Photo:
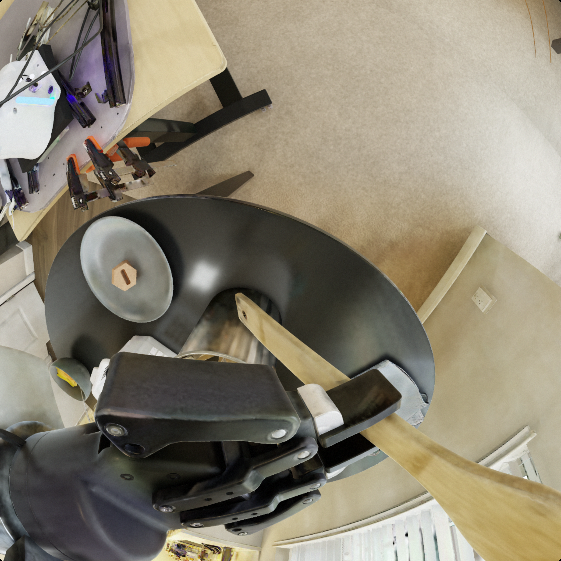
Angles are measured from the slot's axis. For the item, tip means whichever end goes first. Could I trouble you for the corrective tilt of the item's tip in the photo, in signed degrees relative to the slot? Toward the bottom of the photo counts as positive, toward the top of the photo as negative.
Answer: +16°
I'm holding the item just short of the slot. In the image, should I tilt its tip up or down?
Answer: Down
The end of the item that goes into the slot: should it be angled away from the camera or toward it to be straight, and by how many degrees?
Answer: Toward the camera, 17°
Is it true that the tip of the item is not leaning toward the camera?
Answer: Yes
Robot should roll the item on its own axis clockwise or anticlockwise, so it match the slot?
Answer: anticlockwise
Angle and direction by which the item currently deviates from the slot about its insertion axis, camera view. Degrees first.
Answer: 11° clockwise
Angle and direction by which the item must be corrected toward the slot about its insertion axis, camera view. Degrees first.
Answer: 11° counterclockwise
